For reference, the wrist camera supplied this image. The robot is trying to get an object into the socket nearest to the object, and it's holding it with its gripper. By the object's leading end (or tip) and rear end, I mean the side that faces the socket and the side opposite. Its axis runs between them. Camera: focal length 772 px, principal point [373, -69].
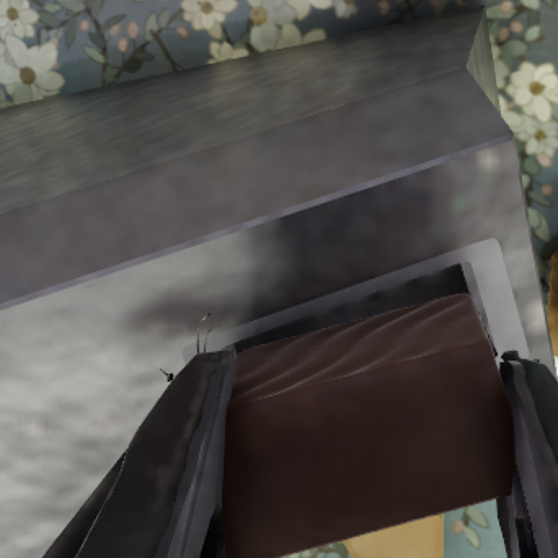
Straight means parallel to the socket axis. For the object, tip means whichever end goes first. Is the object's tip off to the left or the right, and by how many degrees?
The right, 6°
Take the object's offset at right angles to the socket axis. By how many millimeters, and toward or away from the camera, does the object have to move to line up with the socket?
2 mm away from the camera.
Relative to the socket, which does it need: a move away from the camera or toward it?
away
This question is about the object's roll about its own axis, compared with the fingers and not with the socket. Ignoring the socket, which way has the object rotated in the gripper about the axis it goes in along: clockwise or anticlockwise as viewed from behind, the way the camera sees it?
anticlockwise
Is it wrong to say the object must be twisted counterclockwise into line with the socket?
No
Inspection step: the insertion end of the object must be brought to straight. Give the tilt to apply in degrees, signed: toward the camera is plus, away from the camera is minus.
29°
